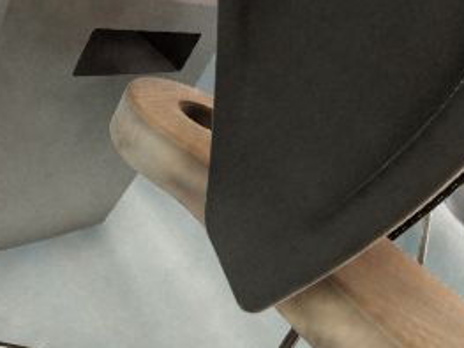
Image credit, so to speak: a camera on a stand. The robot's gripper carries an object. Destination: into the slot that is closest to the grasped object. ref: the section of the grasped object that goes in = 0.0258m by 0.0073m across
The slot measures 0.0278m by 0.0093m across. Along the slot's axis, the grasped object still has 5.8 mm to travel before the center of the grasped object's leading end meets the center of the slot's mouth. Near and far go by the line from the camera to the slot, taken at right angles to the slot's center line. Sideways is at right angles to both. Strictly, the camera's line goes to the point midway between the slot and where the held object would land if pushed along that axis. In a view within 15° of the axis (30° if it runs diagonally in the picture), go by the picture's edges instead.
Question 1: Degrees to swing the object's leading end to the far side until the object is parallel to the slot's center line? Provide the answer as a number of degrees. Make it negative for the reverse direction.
-17
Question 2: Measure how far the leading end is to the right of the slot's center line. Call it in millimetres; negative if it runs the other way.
-3.9
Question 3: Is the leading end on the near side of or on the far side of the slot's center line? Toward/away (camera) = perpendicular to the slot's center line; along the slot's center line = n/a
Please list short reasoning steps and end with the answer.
Leading end at (154, 95), slot at (144, 53)
Gap along the axis ≈ 5.8 mm
Pushed straight in, it lands at (134, 75)
Its miss has a component of 9.2 px to the far side
Scale that way ≈ 3.03 px/mm
Offset = 9.2 / 3.03 = 3.0 mm
Final answer: far side
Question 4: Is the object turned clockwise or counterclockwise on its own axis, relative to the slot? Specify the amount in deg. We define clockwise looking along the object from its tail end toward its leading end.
4° clockwise
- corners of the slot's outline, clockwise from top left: (93, 28), (202, 33), (180, 71), (70, 76)
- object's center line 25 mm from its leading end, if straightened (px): (254, 199)
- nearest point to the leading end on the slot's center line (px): (164, 73)
